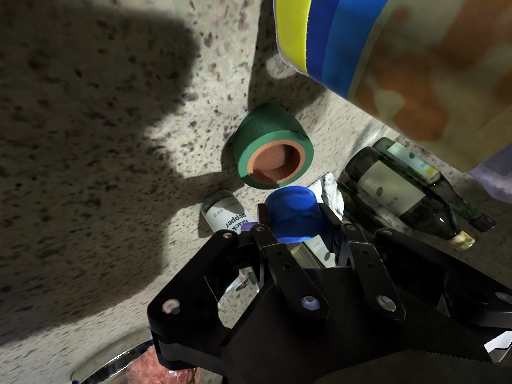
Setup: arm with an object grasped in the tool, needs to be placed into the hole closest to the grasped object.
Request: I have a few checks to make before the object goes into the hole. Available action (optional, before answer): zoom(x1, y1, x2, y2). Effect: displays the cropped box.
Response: zoom(210, 130, 350, 270)
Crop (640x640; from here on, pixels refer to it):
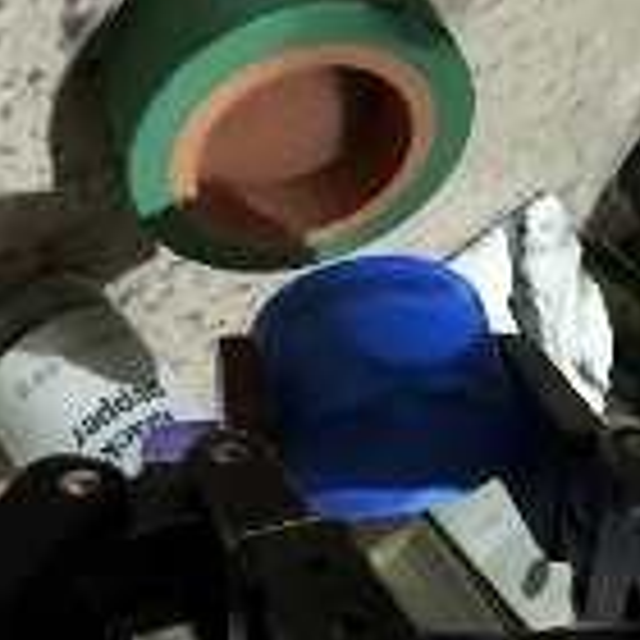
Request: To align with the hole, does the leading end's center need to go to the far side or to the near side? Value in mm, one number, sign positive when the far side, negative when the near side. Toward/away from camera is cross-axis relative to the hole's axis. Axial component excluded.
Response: -10.9
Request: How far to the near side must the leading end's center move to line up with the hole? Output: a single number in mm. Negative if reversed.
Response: 10.9
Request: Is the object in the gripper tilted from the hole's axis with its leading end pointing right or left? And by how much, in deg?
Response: Right, 8.1 degrees
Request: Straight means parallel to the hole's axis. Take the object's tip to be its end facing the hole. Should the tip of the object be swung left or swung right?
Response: It should be swung left.
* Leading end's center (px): x=364, y=327
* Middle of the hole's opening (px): x=304, y=158
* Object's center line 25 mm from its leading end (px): x=389, y=454
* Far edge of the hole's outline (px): x=330, y=225
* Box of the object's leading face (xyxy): [247, 251, 482, 390]
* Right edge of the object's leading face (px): x=483, y=298
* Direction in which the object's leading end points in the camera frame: [-0.06, -0.78, 0.62]
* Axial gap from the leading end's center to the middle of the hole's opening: 33.2 mm
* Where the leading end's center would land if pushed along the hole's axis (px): x=313, y=195
